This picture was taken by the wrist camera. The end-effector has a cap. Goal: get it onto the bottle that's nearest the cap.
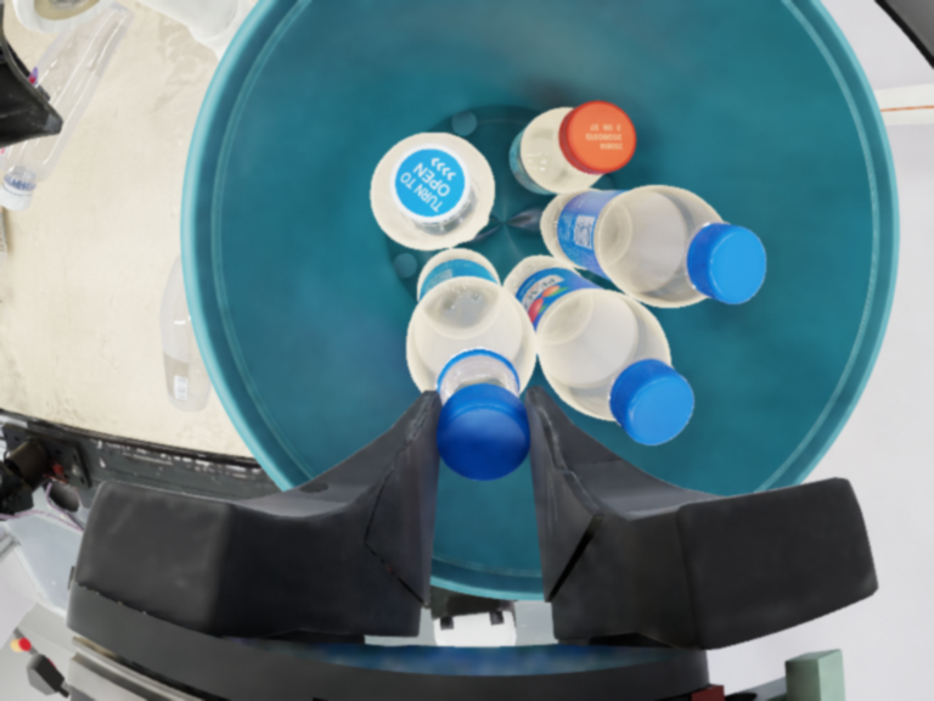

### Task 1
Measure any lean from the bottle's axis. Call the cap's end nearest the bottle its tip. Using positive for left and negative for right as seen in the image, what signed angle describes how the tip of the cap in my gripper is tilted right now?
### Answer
-5°

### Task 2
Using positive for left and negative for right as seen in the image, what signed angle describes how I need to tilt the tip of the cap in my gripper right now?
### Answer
5°

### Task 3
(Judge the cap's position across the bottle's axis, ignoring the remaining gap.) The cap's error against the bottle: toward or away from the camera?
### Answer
Away

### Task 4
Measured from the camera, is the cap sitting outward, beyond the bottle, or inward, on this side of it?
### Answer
Outward
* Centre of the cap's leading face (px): (483, 425)
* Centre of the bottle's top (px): (481, 405)
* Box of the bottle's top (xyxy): [444, 371, 517, 437]
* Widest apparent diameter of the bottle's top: 73 px
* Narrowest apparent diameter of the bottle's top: 65 px
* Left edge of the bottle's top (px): (445, 412)
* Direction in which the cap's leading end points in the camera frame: [0.03, -0.29, 0.96]
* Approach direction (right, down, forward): [-0.05, -0.32, 0.94]
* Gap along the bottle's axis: 4 mm
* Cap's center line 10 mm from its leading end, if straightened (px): (486, 440)
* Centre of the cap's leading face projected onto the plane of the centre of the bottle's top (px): (482, 419)
